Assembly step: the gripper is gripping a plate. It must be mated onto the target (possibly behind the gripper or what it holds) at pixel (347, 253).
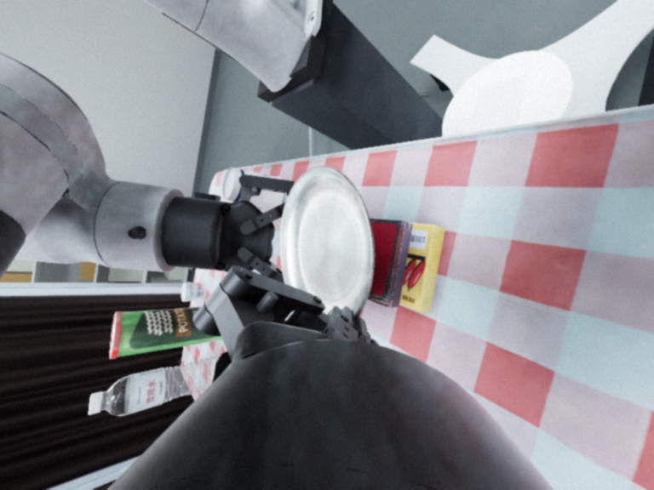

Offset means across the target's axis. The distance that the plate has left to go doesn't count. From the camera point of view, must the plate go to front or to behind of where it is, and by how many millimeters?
To behind, 19.3 mm

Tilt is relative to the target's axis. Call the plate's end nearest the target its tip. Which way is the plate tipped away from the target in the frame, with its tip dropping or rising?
rising

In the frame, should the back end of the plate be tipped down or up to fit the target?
up

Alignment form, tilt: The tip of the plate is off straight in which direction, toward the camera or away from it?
The tip is off straight by 7° toward the camera.

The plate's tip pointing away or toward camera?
toward
